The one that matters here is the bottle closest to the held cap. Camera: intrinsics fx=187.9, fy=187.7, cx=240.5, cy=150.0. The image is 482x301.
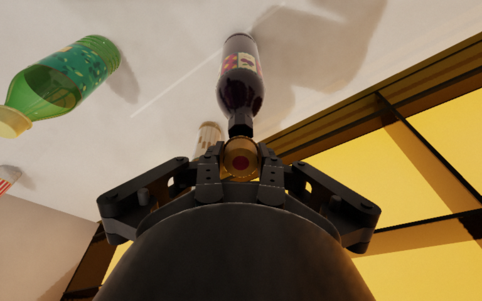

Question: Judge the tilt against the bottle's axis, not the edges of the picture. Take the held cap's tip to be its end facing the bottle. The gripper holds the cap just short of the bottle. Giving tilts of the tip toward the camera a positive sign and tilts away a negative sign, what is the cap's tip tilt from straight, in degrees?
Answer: -19.6°
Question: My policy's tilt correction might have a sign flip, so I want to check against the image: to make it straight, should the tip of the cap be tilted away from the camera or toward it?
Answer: The tip should be tilted toward the camera.
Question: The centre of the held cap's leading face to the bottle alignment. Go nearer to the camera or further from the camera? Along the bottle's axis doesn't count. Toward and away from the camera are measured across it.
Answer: Nearer
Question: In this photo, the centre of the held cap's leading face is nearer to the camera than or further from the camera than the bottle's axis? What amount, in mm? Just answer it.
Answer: Further, 3.9 mm
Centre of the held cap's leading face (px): [240, 152]
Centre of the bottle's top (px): [240, 133]
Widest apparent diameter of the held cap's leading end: 36 px
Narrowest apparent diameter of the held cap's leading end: 32 px
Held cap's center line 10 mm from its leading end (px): [240, 157]
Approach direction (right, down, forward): [0.00, -0.72, 0.69]
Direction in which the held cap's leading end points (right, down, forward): [0.00, -0.45, 0.89]
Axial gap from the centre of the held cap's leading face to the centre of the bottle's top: 20.9 mm
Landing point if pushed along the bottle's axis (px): [240, 136]
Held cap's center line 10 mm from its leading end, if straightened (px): [240, 160]
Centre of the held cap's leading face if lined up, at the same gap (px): [240, 149]
